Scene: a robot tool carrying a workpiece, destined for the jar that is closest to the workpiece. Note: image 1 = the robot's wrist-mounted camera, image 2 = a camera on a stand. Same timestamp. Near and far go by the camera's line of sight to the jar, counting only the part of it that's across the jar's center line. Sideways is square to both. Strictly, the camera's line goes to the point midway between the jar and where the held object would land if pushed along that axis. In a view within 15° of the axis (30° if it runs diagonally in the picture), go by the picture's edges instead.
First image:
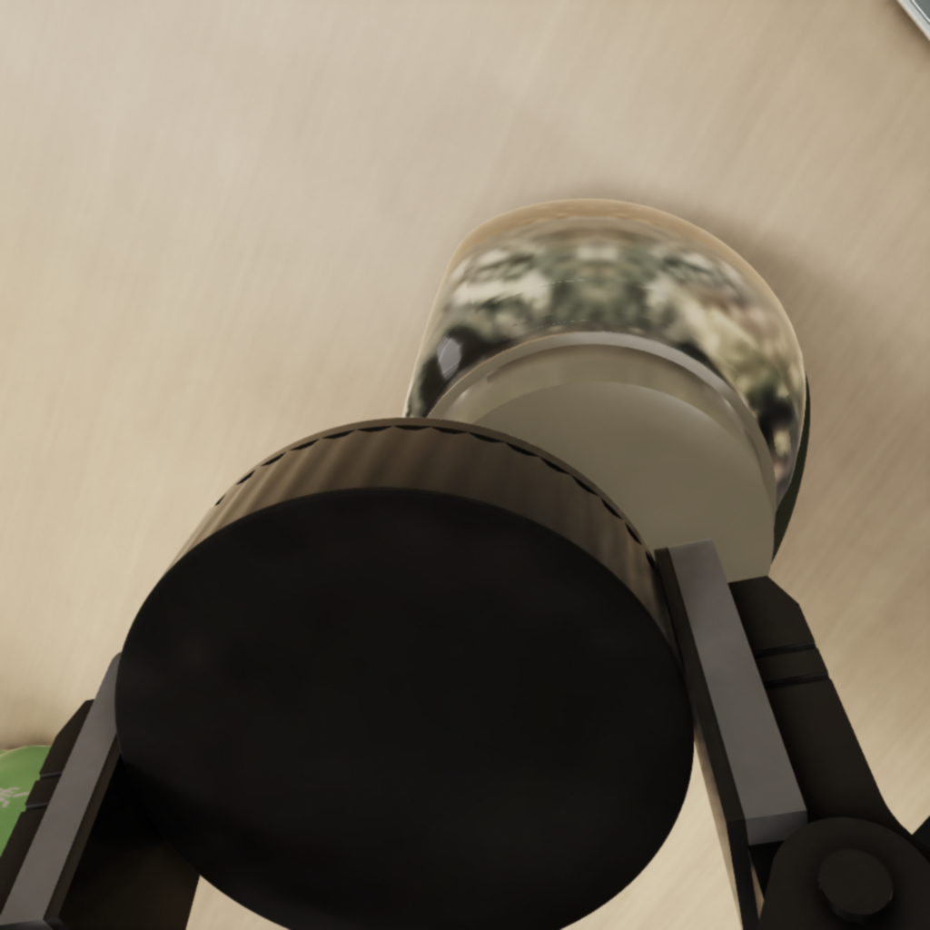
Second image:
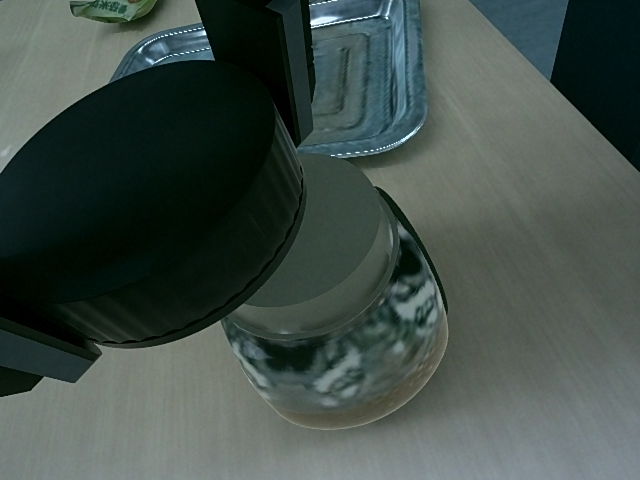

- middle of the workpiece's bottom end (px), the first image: x=421, y=649
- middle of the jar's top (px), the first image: x=589, y=553
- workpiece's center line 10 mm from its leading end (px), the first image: x=412, y=698
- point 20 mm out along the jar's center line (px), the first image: x=599, y=626
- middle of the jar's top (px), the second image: x=286, y=221
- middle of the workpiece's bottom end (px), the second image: x=175, y=216
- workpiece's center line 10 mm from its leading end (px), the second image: x=151, y=188
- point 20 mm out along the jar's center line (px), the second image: x=262, y=174
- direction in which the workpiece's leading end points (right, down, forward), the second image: [0.24, 0.56, 0.79]
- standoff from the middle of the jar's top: 25.6 mm
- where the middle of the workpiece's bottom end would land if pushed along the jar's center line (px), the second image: x=222, y=271
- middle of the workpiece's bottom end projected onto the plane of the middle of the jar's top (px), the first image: x=439, y=552
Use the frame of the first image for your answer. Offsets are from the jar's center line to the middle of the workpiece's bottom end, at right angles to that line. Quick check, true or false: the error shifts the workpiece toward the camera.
False
